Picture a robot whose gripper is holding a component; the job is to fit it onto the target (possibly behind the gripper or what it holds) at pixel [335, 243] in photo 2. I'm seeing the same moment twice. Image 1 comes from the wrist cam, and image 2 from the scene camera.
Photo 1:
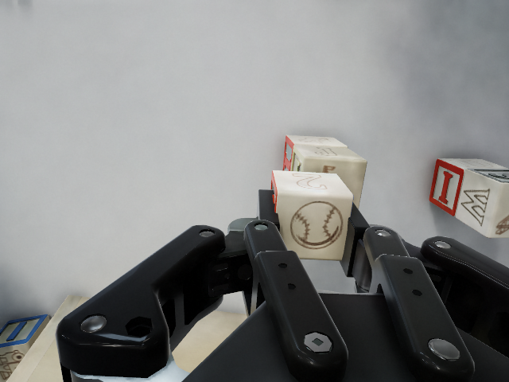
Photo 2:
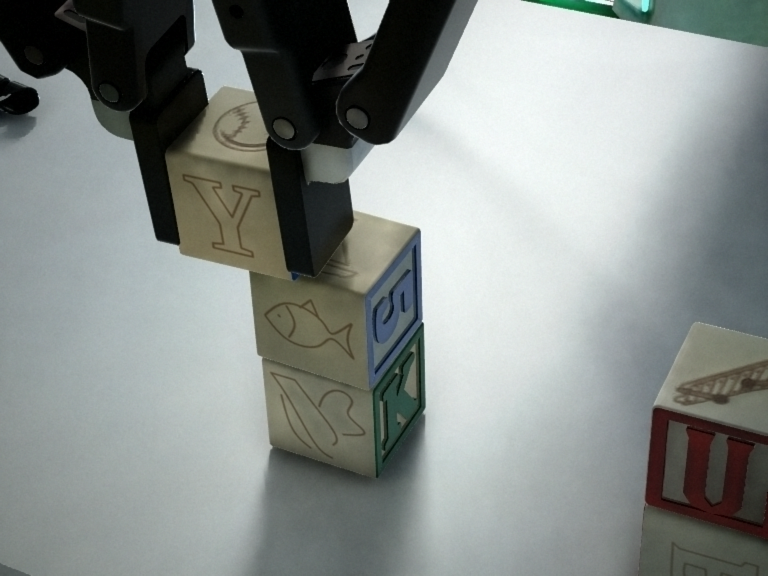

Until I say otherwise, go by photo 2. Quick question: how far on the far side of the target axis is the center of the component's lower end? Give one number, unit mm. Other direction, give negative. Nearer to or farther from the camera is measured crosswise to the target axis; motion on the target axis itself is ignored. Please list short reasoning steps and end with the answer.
Photo 2: leading end at (266, 234), target at (335, 243)
Photo 1: leading end at (301, 200), target at (331, 188)
Let g be the gap along the axis, d the offset away from photo 2's camera, and s the offset to the right in photo 2
s ≈ -15.9 mm
In photo 2 it looks 3.1 mm out along the axis: 0.8 g + 0.59 d + 0.01 s = 3.1
In photo 1 it looks -4.9 mm out along the axis: 0.4 g - 0.88 d + 0.24 s = -4.9
Solving: g = 2.4 mm, d = 2.3 mm
Answer: 2.3
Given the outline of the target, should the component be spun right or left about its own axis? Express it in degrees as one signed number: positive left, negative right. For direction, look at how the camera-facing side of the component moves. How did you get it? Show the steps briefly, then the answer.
Across its leading end, its midline runs from (211, 221) to (323, 246)
Matched to the target, that would run from (212, 220) to (323, 247)
So it's rolled about 1° right
Answer: 1
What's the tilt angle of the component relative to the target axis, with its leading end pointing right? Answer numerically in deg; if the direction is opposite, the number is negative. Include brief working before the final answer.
Leading end at (266, 234)
30 mm back along its center line: (250, 127)
If it were straight, that would be at (257, 126)
The difference has a component of 7.5 px left
At about 4.45 px/mm, that's 7.5 / 4.45 = 1.7 mm
Its tail end leans asin(1.7 / 30) = 3° that way, so its leading end points right
Answer: 3
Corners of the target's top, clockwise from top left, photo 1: (303, 156), (368, 160), (357, 218), (296, 215)
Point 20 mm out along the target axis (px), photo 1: (344, 202)
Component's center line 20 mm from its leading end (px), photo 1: (307, 218)
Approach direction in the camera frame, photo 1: [-0.07, -0.31, 0.95]
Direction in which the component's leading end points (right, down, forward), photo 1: [-0.02, -0.34, 0.94]
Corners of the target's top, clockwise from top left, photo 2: (308, 194), (422, 225), (364, 296), (245, 261)
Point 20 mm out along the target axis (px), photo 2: (331, 173)
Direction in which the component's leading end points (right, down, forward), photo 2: [0.09, 0.78, 0.62]
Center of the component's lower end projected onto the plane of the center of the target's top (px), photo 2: (267, 242)
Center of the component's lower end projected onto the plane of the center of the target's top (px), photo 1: (300, 199)
